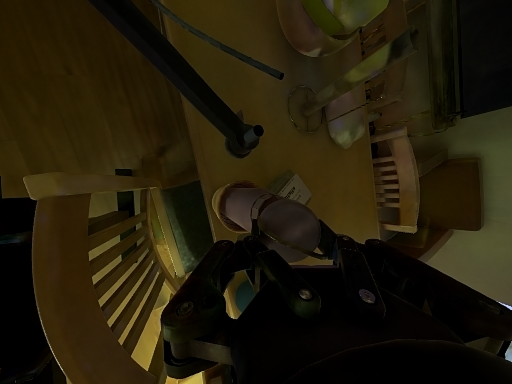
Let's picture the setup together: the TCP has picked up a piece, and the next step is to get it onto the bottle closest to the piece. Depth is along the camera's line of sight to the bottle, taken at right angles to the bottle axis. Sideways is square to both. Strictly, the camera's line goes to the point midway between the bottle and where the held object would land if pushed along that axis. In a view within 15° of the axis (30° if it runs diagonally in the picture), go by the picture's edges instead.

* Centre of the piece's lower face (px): [285, 227]
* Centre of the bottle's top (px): [275, 215]
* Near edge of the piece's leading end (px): [259, 215]
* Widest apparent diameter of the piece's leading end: 57 px
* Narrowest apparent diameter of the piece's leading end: 54 px
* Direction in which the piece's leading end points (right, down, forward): [-0.02, -0.14, 0.99]
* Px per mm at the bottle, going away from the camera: 0.7
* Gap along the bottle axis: 34.2 mm
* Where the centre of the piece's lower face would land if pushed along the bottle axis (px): [269, 220]
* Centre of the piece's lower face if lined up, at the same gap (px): [293, 220]

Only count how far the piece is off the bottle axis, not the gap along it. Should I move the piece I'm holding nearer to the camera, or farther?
I should move it farther.

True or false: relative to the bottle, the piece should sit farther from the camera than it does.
True

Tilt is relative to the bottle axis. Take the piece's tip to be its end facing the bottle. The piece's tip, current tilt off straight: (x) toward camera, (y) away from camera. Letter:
y

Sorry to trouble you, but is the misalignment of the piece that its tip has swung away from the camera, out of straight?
Yes

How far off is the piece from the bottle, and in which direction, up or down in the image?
8.8 mm down

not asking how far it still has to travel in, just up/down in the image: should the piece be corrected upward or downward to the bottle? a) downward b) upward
b

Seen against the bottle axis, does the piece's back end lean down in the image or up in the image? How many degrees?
Down, 14.2°

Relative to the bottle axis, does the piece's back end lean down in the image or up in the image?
Down
